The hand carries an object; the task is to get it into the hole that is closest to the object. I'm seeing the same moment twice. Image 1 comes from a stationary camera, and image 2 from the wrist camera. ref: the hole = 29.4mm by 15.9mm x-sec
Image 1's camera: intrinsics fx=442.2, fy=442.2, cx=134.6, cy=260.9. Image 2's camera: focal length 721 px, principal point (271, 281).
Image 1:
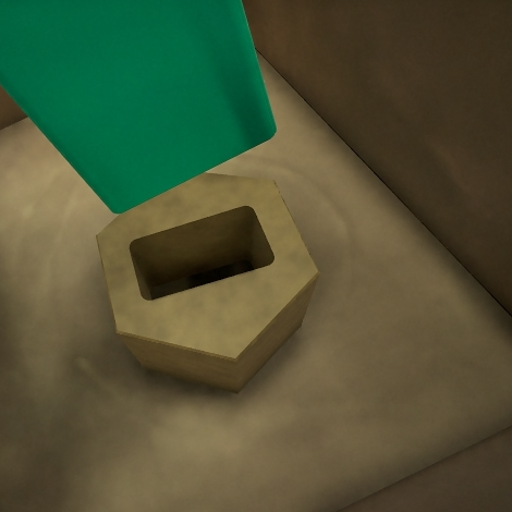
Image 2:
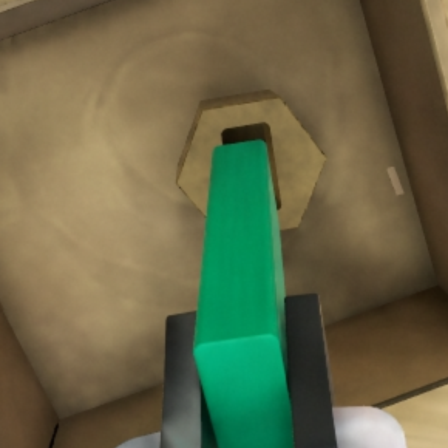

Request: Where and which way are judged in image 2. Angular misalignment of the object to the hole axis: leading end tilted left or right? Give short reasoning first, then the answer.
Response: Leading end at (246, 189)
50 mm back along its center line: (247, 283)
If it were straight, that would be at (263, 234)
The difference has a component of 15.8 px left
At about 4.44 px/mm, that's 15.8 / 4.44 = 3.6 mm
Its tail end leans asin(3.6 / 50) = 4° that way, so its leading end points right
=> Right
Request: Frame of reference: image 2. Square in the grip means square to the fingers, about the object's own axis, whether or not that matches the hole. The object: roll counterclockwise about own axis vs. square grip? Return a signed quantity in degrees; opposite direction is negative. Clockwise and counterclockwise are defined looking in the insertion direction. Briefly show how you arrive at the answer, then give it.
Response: Across its leading end, its midline runs from (220, 192) to (272, 185)
Square in the fingers, that would run from (220, 193) to (272, 185)
So it's rolled about 0°
=> 0
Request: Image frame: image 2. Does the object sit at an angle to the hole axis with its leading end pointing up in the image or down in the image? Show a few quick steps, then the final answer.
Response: Leading end at (246, 189)
50 mm back along its center line: (247, 283)
If it were straight, that would be at (263, 234)
The difference has a component of 50.5 px down in the image
At about 4.26 px/mm, that's 50.5 / 4.26 = 11.9 mm
Its tail end leans asin(11.9 / 50) = 14° that way, so its leading end points up in the image
=> Up
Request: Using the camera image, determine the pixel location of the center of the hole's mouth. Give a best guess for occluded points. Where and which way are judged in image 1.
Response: (198, 251)
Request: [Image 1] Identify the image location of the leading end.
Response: (180, 148)
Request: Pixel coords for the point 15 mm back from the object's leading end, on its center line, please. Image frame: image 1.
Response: (141, 77)
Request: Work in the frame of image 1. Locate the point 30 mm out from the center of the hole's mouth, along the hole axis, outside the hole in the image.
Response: (182, 164)
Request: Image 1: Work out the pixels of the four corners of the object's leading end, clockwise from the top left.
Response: (99, 158), (246, 78), (281, 135), (113, 219)
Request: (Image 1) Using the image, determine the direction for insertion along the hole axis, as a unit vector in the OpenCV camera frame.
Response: [0.21, 0.45, 0.87]
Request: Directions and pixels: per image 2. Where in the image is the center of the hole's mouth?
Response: (251, 170)
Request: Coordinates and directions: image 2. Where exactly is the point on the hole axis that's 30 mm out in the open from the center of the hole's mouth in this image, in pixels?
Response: (260, 189)
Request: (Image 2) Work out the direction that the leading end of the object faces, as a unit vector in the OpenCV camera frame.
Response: [-0.03, -0.54, 0.84]
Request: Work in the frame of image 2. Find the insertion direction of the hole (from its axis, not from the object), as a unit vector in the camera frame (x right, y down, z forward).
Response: [-0.11, -0.32, 0.94]
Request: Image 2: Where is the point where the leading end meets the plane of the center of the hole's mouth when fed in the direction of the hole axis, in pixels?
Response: (240, 170)
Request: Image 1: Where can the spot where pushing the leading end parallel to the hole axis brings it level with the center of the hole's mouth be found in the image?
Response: (196, 236)
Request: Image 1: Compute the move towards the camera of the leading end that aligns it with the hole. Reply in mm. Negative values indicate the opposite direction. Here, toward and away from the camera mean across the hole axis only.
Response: +3.9
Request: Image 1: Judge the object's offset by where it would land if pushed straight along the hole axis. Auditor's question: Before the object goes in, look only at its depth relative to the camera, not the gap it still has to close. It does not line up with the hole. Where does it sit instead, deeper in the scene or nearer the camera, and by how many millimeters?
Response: Deeper in the scene, 3.9 mm
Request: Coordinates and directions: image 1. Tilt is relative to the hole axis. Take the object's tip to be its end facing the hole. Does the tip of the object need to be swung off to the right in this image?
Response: No.
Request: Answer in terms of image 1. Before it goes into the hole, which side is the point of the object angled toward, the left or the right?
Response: It's angled toward the right.
